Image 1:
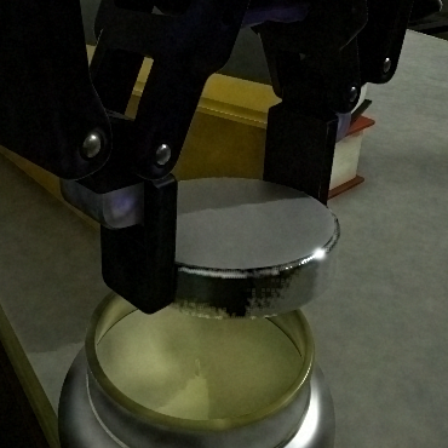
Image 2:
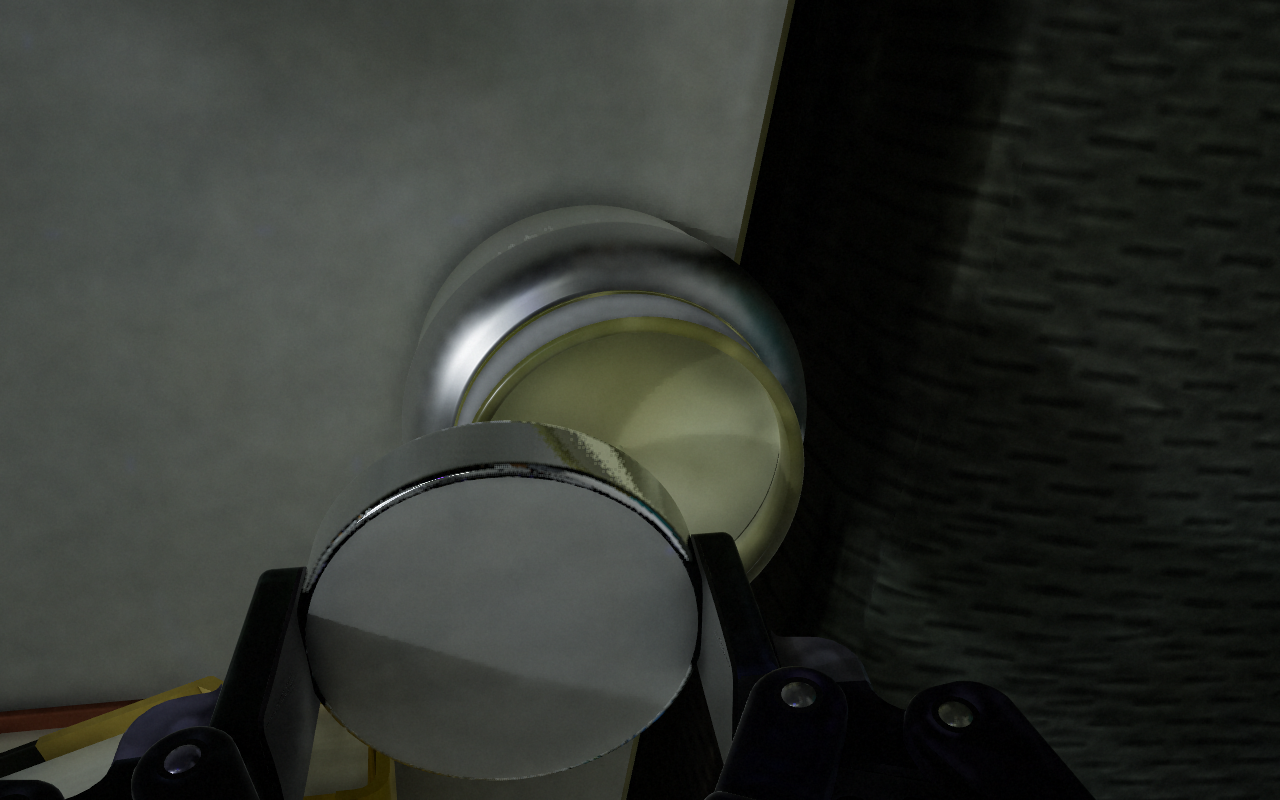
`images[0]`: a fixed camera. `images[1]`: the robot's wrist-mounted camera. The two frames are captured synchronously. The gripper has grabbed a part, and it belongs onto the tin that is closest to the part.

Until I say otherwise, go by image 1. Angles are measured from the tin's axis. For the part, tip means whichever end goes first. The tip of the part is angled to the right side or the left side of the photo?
It is angled to the right side.
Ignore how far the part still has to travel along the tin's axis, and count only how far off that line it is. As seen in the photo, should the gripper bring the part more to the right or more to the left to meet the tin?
It should bring it more to the left.
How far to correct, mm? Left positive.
6.3 mm
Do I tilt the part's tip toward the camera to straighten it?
No.
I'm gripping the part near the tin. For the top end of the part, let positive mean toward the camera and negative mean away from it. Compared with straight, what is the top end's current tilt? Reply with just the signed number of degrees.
-7
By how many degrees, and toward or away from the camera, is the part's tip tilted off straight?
7 degrees, toward the camera.
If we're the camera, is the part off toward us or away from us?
away from us
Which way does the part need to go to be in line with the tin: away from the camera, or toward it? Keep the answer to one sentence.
It needs to go toward the camera.
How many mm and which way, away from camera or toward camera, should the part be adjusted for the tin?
25.8 mm toward the camera.
